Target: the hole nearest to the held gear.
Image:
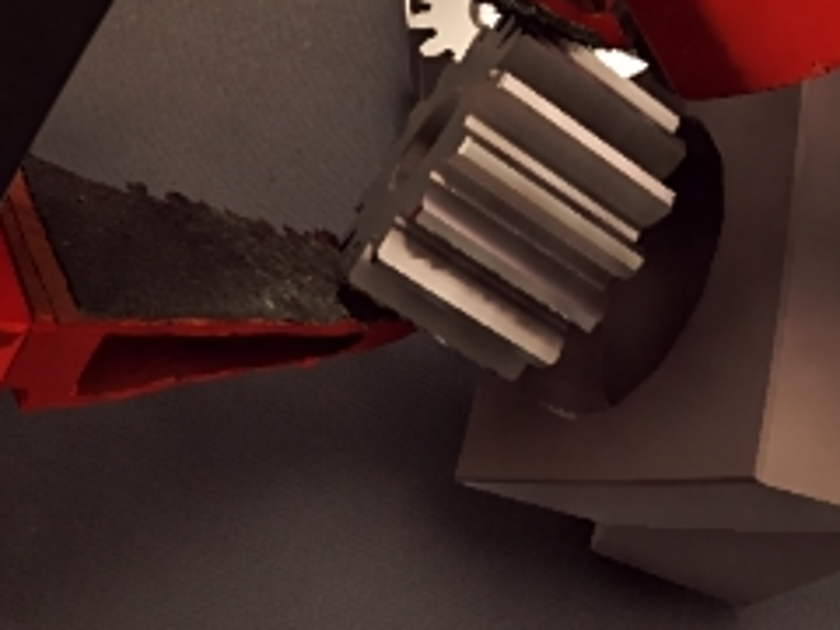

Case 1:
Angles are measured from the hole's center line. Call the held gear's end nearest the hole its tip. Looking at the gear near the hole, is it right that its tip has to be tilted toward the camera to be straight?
No
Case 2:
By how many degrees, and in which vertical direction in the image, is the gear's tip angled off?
10° down
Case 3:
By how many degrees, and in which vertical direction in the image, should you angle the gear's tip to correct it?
10° up
